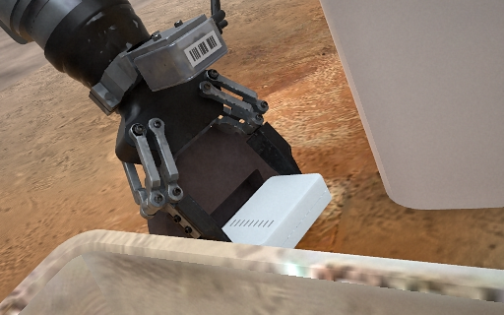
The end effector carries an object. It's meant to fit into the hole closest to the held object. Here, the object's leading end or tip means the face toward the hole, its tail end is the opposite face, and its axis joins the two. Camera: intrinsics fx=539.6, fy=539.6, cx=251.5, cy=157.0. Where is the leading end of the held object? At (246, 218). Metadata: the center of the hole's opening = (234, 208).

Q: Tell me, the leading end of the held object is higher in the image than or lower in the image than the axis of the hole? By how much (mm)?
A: 7.8 mm lower

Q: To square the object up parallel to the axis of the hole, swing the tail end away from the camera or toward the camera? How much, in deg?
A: 0°

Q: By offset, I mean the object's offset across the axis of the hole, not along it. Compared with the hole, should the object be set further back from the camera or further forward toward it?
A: Further back

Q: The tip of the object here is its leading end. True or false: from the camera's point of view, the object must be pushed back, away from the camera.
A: True

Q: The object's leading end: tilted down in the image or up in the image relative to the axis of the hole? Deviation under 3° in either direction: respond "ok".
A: ok
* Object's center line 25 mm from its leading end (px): (271, 219)
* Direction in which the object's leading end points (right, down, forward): [-0.71, 0.07, 0.70]
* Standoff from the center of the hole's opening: 23.9 mm
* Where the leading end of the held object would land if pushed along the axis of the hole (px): (225, 219)
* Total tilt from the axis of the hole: 1°
